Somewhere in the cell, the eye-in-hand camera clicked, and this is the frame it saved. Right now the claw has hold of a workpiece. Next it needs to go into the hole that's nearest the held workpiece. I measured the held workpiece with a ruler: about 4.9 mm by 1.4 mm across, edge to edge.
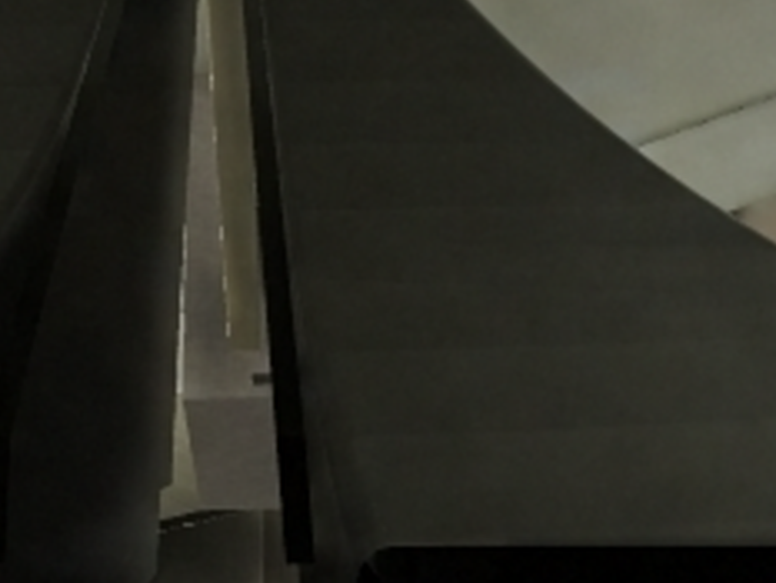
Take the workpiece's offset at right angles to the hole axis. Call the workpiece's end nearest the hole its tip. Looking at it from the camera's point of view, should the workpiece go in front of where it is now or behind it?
front
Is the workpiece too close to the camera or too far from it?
Too far
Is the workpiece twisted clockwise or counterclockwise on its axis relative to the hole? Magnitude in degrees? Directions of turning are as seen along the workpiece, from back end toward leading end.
Unclear from this view: probably between 14 degrees clockwise and 15 degrees counterclockwise. I'd look again from closer, or from another side.
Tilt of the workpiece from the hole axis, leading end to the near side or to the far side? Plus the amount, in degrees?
near side, 5 degrees
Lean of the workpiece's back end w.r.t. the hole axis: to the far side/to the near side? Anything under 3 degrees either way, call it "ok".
far side
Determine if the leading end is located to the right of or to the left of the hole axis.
left
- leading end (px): [244, 347]
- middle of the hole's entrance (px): [269, 379]
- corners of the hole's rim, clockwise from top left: [251, 373], [286, 373], [286, 384], [251, 385]
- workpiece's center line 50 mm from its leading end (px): [233, 126]
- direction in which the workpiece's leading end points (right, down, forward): [0.01, 0.62, 0.78]
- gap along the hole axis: 7.1 mm
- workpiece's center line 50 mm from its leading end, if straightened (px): [233, 152]
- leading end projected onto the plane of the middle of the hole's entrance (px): [246, 368]
